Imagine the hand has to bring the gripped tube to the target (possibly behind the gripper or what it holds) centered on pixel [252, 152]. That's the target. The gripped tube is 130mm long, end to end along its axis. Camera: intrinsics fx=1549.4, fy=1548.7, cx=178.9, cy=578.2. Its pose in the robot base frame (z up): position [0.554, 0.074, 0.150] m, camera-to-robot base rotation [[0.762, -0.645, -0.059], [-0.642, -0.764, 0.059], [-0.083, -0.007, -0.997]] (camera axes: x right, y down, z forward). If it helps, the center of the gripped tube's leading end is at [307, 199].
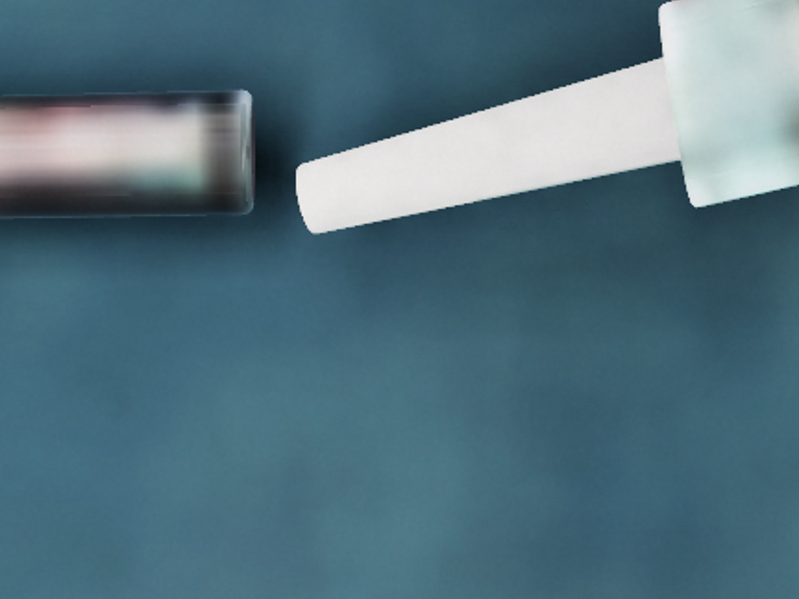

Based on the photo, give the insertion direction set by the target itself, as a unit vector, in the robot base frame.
[-0.76, 0.65, 0.00]

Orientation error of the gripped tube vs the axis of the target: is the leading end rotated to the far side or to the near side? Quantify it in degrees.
Far side, 15°

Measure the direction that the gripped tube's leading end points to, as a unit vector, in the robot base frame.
[-0.81, 0.50, -0.30]

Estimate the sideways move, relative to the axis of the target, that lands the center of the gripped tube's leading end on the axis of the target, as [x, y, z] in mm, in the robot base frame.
[4.1, 4.8, -7.5]
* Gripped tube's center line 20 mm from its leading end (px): [539, 142]
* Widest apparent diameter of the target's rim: 105 px
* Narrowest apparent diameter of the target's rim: 4 px
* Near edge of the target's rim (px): [251, 152]
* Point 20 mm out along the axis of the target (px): [473, 149]
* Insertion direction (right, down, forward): [-1.00, 0.00, 0.08]
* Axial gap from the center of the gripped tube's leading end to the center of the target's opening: 5.0 mm
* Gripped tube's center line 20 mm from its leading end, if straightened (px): [542, 195]
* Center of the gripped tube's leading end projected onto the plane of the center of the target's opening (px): [249, 200]
